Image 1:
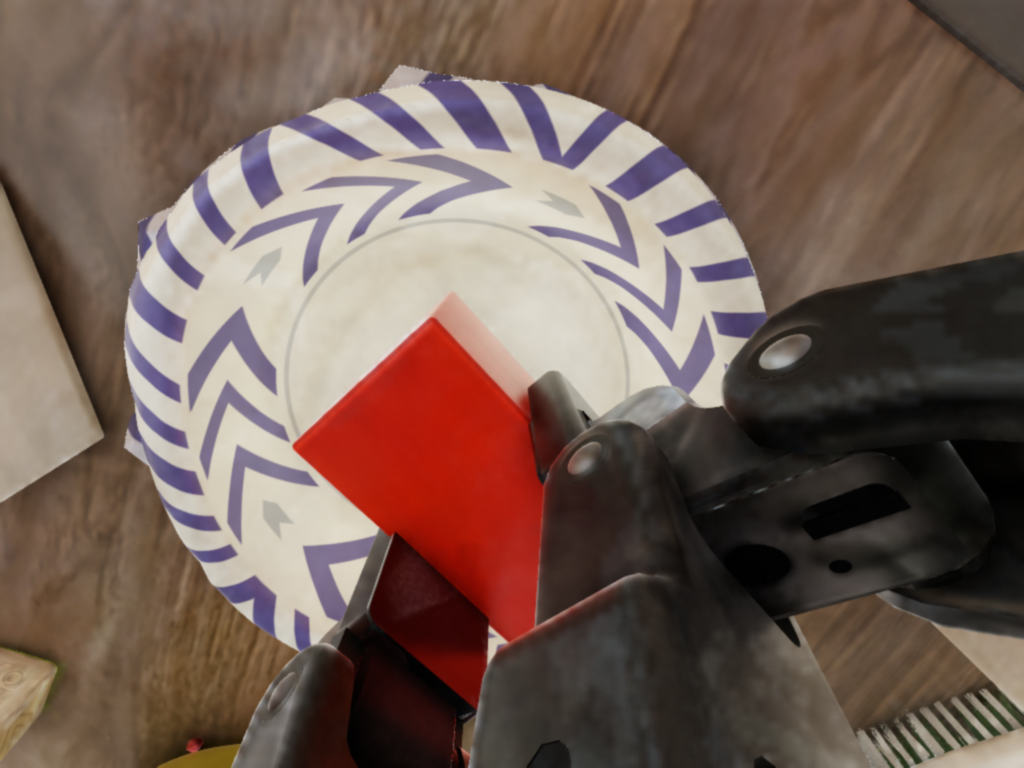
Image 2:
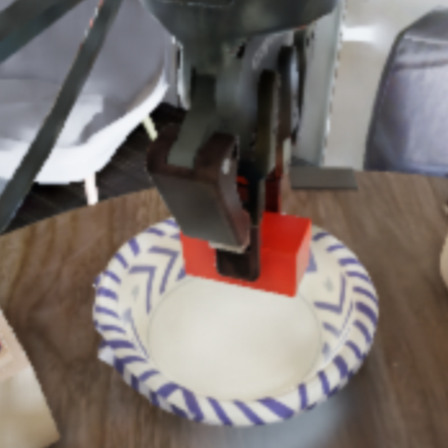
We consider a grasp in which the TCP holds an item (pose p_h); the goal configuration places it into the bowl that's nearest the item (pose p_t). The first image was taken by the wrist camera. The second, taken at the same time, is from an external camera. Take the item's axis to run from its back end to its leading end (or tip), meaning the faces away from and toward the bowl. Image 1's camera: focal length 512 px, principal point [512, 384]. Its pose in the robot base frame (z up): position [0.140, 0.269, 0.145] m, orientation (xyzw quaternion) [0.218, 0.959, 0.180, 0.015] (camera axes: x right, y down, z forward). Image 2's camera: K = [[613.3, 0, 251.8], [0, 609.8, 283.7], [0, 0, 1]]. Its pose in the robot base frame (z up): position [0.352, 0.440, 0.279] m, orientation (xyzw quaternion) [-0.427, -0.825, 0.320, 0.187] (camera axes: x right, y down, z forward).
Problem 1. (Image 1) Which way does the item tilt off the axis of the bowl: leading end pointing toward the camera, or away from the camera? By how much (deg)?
3° away
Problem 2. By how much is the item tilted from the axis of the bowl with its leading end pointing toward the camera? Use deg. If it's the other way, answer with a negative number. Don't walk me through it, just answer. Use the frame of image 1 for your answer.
-3
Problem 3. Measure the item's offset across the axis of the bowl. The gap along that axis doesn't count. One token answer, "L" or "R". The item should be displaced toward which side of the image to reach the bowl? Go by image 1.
L
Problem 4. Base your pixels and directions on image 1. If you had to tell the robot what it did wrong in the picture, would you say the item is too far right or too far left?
I'd say it's too far right.
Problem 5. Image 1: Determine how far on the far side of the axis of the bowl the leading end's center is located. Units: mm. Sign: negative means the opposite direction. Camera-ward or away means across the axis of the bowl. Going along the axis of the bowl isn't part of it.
-6.4
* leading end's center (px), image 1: [500, 443]
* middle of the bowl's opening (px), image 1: [463, 447]
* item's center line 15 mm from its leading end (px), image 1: [501, 477]
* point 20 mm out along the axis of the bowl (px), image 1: [458, 495]
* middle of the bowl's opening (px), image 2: [238, 294]
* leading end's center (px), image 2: [247, 268]
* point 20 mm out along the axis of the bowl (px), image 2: [239, 267]
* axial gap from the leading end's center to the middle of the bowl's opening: 10.3 mm
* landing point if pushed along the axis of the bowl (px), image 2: [247, 281]
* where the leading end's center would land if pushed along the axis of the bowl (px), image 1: [499, 423]
